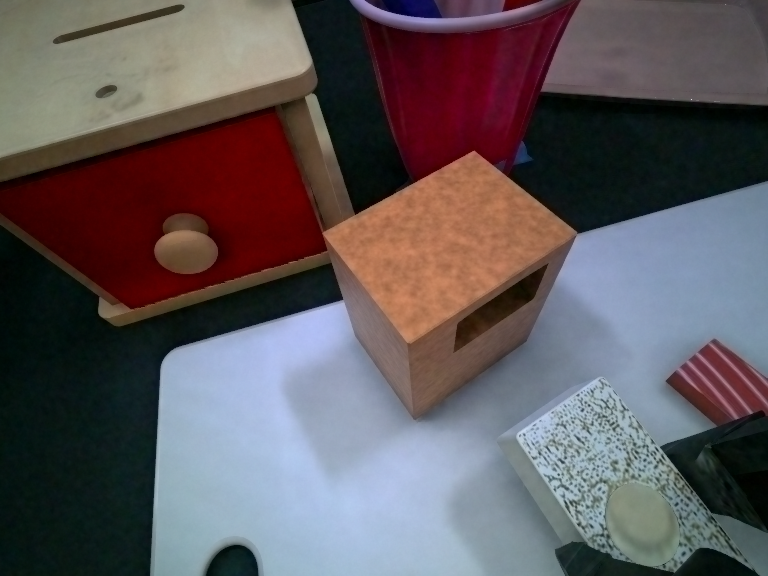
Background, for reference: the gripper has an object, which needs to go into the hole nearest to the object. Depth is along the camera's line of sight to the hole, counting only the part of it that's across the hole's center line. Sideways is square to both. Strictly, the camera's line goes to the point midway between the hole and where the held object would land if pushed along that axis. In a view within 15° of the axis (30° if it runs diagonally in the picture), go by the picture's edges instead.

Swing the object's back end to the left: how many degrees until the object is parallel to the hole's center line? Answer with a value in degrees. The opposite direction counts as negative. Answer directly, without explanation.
-7
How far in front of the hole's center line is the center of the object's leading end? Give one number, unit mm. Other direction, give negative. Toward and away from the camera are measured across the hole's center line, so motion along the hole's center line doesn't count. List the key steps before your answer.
Leading end at (546, 408), hole at (499, 309)
Gap along the axis ≈ 30.6 mm
Pushed straight in, it lands at (485, 339)
Its miss has a component of 13.4 px away from the viewer
Scale that way ≈ 0.81 px/mm
Offset = 13.4 / 0.81 = 16.5 mm
=> -16.5
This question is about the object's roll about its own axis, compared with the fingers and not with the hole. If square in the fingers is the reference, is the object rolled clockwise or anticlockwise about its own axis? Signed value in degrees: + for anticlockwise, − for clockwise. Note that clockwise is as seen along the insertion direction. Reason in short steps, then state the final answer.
Across its leading end, its midline runs from (503, 437) to (586, 380)
Square in the fingers, that would run from (505, 436) to (584, 381)
So it's rolled about 6° anticlockwise
=> 6
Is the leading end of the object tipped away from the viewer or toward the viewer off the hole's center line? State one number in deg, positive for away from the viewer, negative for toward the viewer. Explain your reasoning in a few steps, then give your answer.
If it were straight, the object would be seen about 86° from end-on
It's seen about 96° from end-on
Its back end leans 96 - 86 = 10° away from the viewer, so its leading end points toward the viewer
=> -10
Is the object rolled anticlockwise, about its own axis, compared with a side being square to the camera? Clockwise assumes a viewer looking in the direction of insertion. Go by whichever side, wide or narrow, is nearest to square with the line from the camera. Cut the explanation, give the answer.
No
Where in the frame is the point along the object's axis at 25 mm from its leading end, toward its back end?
(597, 478)
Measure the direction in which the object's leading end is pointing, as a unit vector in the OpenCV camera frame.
[-0.51, -0.80, 0.32]
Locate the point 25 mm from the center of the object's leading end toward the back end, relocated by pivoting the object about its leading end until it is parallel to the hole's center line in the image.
(607, 475)
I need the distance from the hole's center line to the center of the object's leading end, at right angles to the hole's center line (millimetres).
19.9 mm
